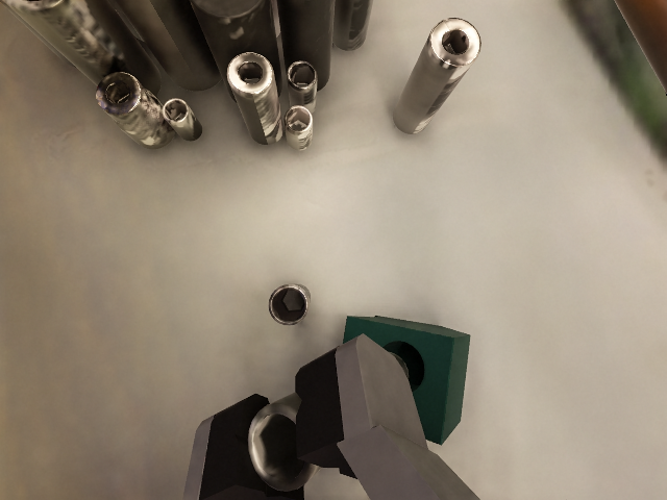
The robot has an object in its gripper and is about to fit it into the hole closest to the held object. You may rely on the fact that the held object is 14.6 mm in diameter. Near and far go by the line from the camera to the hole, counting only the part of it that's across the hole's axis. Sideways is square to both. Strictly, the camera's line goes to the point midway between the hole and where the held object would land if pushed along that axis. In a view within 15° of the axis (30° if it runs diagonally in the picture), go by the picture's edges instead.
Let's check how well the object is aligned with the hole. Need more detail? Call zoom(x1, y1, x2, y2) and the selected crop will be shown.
zoom(310, 300, 450, 440)
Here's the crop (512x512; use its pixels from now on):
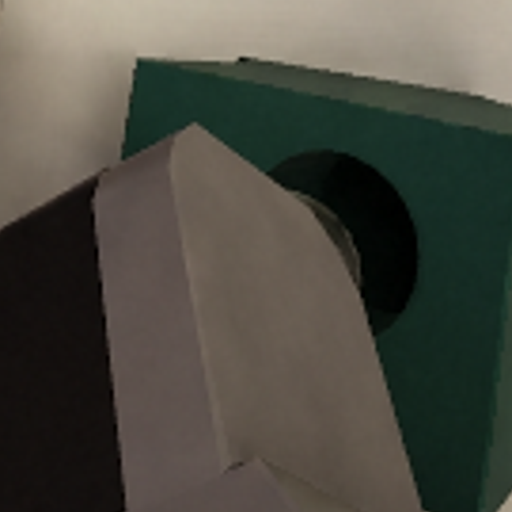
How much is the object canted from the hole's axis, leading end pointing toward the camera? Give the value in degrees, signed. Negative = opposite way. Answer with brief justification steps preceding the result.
Leading end at (287, 269)
10 mm back along its center line: (251, 293)
If it were straight, that would be at (245, 283)
The difference has a component of 2.5 px toward the camera
At about 10.67 px/mm, that's 2.5 / 10.67 = 0.2 mm
Its rear end leans asin(0.2 / 10) = 1° that way, so its leading end points away from the camera
Answer: -1
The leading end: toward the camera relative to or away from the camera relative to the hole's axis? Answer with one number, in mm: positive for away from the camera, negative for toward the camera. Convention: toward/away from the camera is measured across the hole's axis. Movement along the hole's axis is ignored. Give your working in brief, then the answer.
Leading end at (287, 269), hole at (326, 247)
Gap along the axis ≈ 1.0 mm
Pushed straight in, it lands at (291, 267)
Its miss has a component of 40.5 px away from the camera
Scale that way ≈ 10.08 px/mm
Offset = 40.5 / 10.08 = 4.0 mm
Answer: 4.0
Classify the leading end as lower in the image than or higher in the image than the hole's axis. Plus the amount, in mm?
0.7 mm lower
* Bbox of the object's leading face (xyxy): [213, 187, 364, 352]
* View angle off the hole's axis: 20°
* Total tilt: 5°
